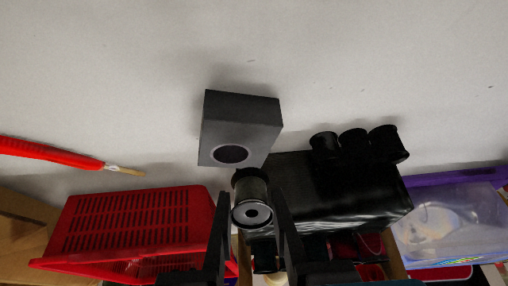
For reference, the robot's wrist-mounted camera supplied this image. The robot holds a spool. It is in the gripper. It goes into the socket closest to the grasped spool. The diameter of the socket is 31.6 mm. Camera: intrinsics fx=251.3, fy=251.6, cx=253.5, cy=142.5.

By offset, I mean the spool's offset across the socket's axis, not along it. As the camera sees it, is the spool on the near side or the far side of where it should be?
the near side
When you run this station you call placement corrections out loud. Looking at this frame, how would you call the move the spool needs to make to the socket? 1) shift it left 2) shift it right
1
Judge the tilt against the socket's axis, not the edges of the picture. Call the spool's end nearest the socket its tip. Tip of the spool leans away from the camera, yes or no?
Yes
